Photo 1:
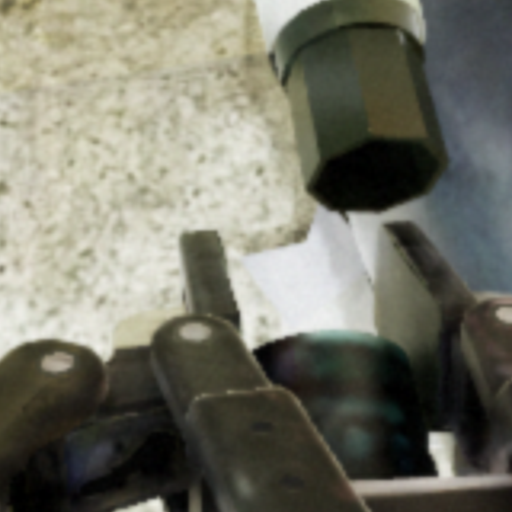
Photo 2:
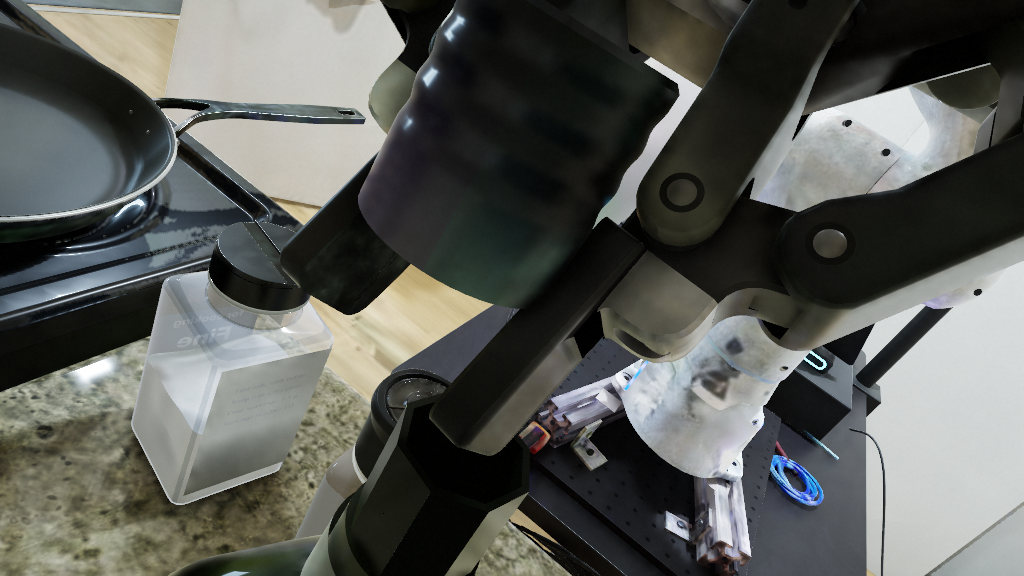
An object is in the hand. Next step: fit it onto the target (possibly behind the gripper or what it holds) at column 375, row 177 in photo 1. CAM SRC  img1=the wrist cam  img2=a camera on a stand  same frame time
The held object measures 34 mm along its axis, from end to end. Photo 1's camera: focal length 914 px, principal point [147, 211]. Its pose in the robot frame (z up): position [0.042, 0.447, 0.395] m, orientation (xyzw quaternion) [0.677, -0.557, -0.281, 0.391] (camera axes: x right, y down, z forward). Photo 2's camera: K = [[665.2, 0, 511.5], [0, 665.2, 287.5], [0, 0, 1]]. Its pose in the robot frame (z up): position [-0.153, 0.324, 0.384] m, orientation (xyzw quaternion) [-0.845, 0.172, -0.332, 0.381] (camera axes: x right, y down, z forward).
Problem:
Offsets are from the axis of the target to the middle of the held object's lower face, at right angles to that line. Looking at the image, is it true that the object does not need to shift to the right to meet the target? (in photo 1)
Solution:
No

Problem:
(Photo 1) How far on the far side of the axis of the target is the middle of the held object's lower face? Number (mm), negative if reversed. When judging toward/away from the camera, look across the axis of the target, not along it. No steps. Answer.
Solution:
4.0

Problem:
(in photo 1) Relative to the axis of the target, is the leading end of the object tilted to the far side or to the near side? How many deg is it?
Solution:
8 deg to the far side

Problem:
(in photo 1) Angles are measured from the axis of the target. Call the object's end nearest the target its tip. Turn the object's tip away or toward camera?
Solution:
toward

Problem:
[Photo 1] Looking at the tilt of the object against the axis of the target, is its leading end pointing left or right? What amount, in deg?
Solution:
1 deg left
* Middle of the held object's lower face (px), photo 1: [316, 379]
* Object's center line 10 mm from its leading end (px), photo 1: [326, 434]
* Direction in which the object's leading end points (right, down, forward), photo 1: [-0.04, -0.76, 0.65]
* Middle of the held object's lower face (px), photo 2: [457, 242]
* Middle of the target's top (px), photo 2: [466, 446]
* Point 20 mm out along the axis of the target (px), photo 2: [516, 365]
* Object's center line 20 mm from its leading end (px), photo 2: [526, 121]
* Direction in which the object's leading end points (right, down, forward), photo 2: [-0.49, 0.79, 0.37]
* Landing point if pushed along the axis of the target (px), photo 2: [378, 402]
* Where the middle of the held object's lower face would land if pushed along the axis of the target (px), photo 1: [288, 205]

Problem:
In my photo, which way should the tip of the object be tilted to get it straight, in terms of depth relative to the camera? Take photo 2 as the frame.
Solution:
Away from the camera

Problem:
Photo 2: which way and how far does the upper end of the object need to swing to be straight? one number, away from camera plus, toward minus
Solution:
-8°
